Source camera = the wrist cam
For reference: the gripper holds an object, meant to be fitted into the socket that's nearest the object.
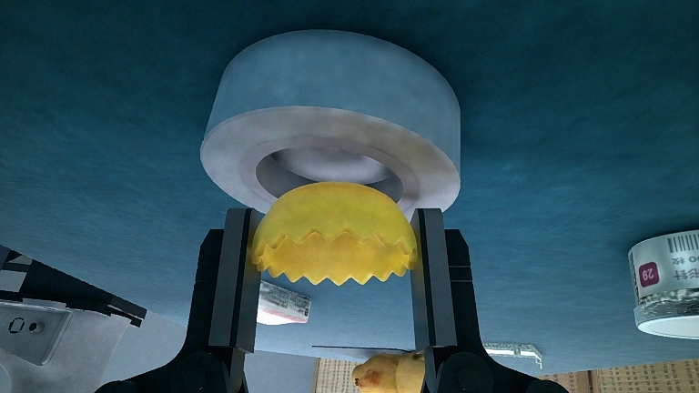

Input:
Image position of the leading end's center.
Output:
(335, 200)

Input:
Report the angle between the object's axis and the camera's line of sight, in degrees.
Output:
65.6 degrees

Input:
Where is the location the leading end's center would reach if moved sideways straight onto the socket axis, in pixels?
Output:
(327, 203)

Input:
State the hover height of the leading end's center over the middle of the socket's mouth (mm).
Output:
6 mm

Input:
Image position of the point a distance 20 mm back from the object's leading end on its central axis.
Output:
(335, 264)

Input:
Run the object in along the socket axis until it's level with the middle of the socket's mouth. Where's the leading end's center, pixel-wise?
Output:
(338, 183)

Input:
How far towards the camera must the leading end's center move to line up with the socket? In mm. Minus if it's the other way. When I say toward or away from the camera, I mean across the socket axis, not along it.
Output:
-3

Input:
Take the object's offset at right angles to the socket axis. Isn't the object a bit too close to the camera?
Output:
Yes

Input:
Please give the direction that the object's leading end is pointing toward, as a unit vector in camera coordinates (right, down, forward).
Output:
[0.00, -0.91, 0.42]

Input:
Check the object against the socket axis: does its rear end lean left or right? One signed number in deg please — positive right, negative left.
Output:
6.5

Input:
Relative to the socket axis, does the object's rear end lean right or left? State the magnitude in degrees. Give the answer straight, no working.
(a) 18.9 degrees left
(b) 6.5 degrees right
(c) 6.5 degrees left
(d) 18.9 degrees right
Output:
b

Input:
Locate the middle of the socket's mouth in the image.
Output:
(329, 186)
